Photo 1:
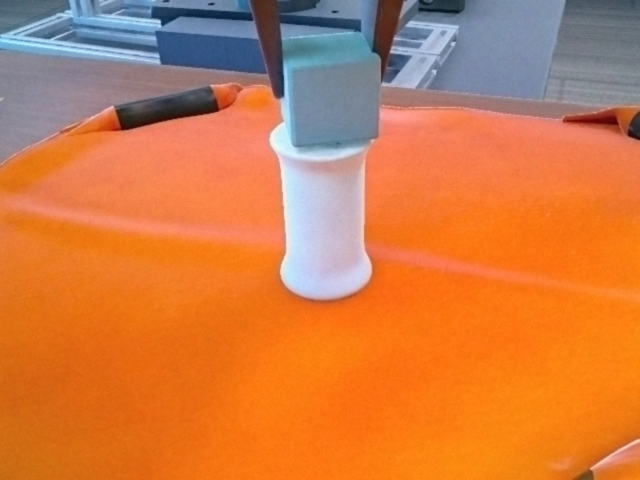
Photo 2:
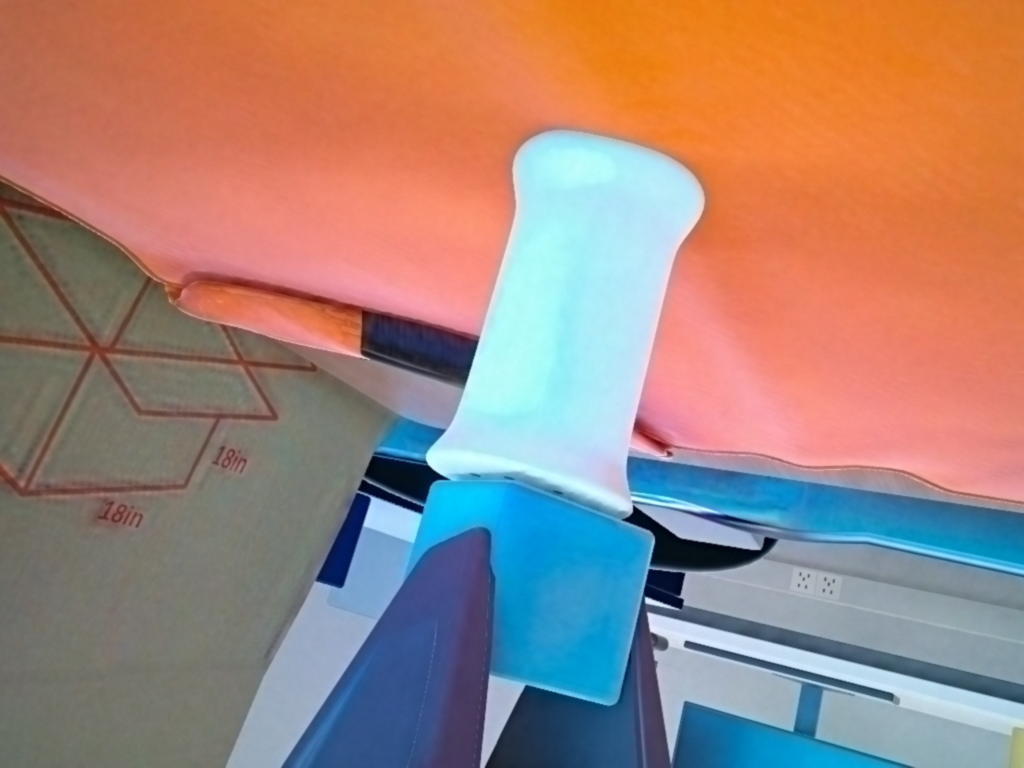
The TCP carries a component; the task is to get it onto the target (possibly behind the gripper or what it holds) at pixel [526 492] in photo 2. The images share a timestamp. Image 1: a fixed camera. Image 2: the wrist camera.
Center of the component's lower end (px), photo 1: (328, 127)
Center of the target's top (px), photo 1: (321, 133)
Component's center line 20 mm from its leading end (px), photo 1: (326, 57)
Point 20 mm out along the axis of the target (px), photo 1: (319, 63)
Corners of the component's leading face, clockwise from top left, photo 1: (281, 115), (361, 107), (380, 140), (292, 150)
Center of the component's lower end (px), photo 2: (541, 504)
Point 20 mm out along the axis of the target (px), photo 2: (486, 637)
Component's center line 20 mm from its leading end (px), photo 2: (502, 650)
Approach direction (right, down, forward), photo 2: [0.26, -0.93, 0.26]
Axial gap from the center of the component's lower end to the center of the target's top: 1.1 mm
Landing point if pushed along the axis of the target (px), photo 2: (543, 497)
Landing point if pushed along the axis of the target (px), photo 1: (328, 130)

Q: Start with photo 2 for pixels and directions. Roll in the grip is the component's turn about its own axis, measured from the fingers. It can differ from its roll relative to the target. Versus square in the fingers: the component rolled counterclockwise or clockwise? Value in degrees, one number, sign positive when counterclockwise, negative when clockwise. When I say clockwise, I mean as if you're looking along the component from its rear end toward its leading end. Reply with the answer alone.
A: 5

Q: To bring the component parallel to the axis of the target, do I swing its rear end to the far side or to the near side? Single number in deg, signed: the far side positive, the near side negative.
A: 0
